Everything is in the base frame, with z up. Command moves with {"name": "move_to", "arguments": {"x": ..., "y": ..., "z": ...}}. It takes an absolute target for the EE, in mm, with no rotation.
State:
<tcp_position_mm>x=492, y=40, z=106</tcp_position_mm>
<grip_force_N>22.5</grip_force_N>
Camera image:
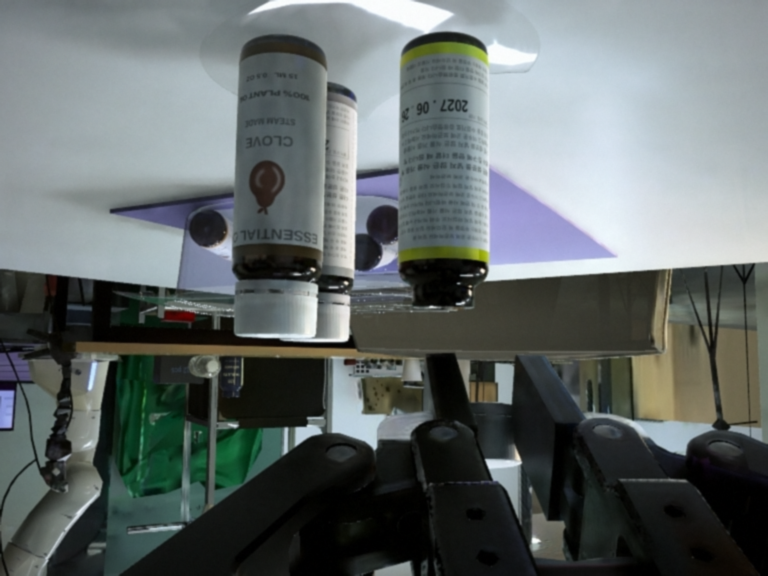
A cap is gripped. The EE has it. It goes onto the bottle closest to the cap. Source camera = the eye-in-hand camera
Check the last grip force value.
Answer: 22.5 N

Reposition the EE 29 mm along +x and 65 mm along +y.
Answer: {"name": "move_to", "arguments": {"x": 521, "y": 105, "z": 106}}
